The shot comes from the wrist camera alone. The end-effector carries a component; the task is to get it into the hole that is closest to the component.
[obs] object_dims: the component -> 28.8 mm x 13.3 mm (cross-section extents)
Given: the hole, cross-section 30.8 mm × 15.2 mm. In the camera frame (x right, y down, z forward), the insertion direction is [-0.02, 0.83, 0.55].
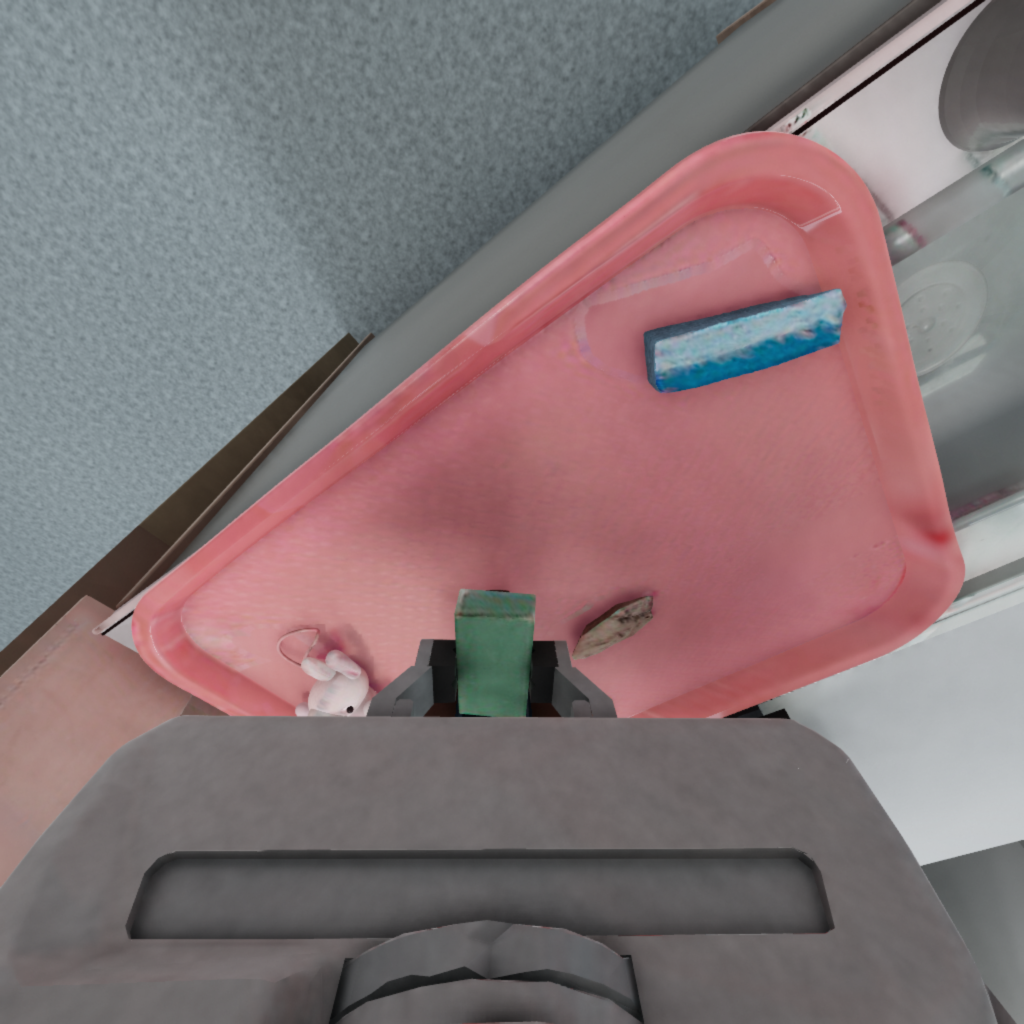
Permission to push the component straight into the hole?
No. Twist the component 5° counterclockwise, as seen from its rear end. Then push it straight in.

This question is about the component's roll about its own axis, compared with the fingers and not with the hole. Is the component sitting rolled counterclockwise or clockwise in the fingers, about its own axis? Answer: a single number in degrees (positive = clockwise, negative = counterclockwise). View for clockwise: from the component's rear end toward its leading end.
+5

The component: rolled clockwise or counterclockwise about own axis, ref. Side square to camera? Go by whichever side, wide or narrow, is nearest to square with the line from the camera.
clockwise
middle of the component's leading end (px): [493, 703]
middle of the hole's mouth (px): [493, 707]
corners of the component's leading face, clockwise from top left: [463, 687], [526, 692], [525, 720], [458, 714]
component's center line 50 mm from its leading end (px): [495, 625]
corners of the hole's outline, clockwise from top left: [460, 692], [527, 692], [529, 723], [457, 723]
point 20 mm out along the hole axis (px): [493, 678]
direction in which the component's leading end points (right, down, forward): [-0.04, 0.82, 0.57]
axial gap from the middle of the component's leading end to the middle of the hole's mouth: 3.0 mm
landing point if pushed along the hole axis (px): [493, 707]
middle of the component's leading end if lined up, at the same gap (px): [493, 703]
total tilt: 1°
